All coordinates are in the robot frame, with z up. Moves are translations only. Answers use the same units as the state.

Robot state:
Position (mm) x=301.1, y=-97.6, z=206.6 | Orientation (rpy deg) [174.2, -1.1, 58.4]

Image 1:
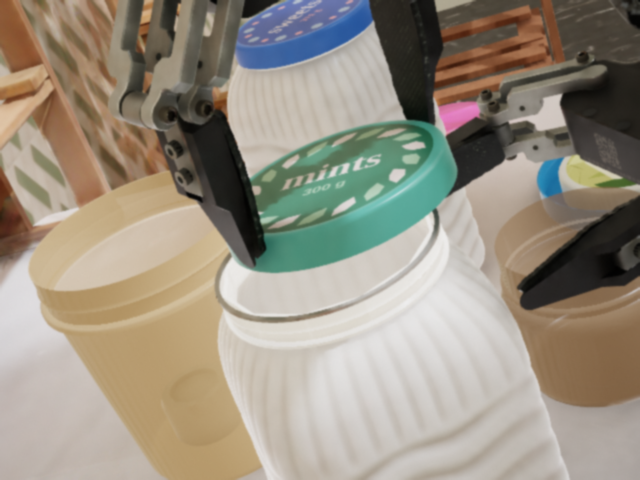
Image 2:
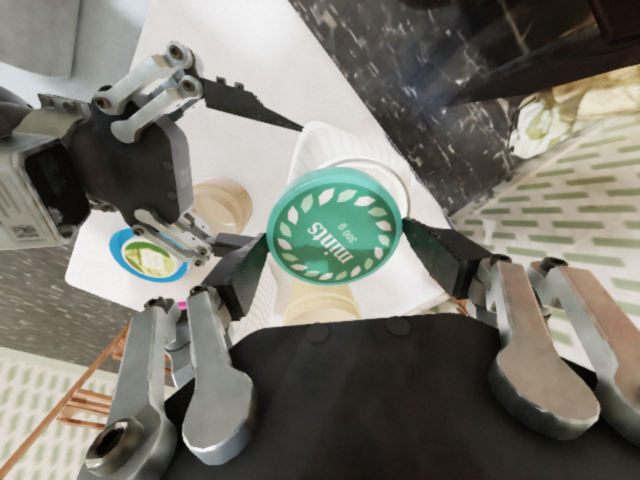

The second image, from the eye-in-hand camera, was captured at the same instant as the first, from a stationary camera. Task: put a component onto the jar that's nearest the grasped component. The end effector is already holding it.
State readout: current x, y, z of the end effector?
x=301.1, y=-97.6, z=206.6

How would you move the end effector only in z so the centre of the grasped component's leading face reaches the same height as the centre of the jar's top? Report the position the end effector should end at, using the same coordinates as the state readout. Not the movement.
x=301.1, y=-97.6, z=198.1

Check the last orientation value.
[174.2, -1.1, 58.4]
